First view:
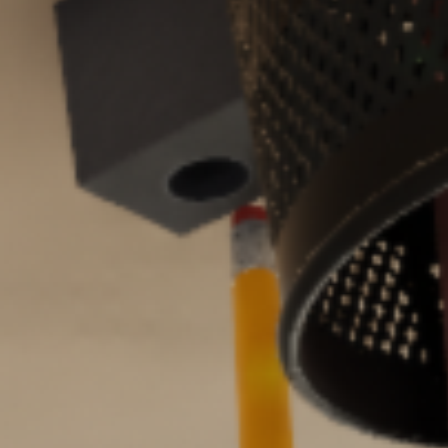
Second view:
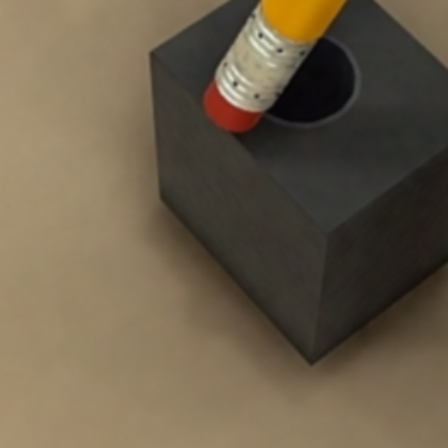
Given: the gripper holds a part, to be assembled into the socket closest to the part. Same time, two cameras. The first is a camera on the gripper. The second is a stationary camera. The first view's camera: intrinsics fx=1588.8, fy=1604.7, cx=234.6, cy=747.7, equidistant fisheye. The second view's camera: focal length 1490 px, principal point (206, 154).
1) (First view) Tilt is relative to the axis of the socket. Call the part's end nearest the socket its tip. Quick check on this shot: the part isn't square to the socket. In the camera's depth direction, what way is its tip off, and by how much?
Away from the camera, 24°

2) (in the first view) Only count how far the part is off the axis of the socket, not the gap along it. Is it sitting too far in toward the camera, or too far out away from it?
Too far out away from it

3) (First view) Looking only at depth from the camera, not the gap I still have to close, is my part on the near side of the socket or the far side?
It's on the far side.

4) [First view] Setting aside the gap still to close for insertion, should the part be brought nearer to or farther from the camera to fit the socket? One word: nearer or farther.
nearer

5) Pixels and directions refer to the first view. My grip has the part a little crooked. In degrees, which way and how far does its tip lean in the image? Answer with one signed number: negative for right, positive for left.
-4°

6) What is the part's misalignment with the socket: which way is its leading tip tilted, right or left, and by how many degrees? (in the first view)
Right, 4 degrees

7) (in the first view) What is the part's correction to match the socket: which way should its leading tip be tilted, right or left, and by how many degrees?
Left, 4 degrees

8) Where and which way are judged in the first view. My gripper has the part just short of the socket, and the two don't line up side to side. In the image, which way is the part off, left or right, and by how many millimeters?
Right, 5.7 mm

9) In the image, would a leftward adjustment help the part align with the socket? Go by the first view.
Yes

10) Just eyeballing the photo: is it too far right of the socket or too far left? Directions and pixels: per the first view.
It's too far right.
